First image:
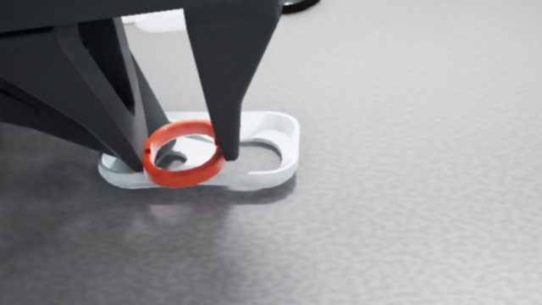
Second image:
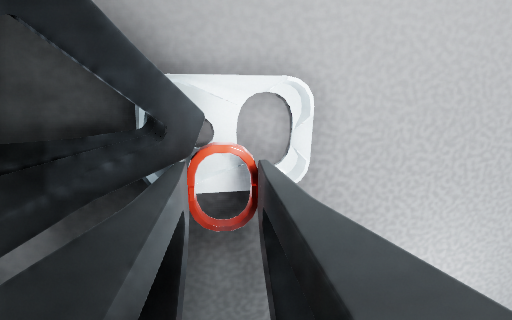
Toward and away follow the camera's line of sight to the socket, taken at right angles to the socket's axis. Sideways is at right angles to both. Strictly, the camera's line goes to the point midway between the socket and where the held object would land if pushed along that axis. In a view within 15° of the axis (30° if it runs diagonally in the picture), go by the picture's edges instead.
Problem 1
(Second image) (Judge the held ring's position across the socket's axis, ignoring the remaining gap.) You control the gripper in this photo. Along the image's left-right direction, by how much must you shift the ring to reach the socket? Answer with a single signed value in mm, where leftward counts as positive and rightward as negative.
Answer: -7.7 mm
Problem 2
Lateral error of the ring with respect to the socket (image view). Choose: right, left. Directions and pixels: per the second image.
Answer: Left
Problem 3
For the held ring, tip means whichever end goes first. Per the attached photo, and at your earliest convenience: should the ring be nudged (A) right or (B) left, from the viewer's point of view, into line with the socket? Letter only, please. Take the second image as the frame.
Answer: A
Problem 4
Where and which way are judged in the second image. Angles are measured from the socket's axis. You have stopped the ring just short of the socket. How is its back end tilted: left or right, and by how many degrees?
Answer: Left, 7.4°
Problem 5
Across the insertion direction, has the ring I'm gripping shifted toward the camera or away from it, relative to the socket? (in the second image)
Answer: It has shifted away from the camera.
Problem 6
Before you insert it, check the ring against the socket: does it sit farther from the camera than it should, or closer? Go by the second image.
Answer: Farther
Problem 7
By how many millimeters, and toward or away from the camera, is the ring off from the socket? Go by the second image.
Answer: 12.6 mm away from the camera.
